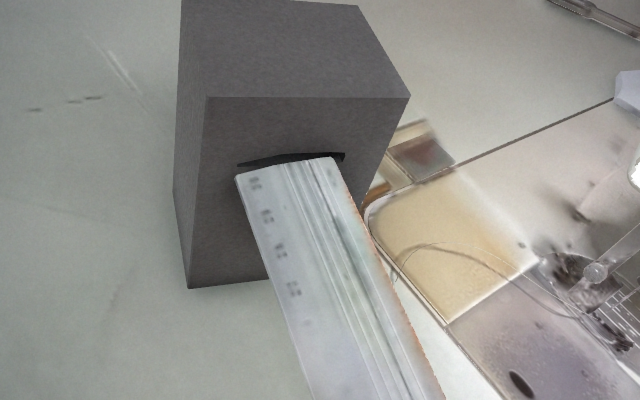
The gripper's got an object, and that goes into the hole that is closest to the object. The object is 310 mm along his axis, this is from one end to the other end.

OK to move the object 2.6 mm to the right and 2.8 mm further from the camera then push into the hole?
No. Tilt the object's tail end 3 degrees to the left and 10 degrees nearer to the camera, pivoting on its leading end. Then make that move, and slide it straight in.
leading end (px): (285,165)
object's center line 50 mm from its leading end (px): (357,338)
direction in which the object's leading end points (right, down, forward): [-0.36, -0.82, 0.44]
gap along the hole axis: 3.5 mm
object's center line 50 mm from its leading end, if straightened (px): (341,332)
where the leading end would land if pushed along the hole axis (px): (282,155)
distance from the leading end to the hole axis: 3.8 mm
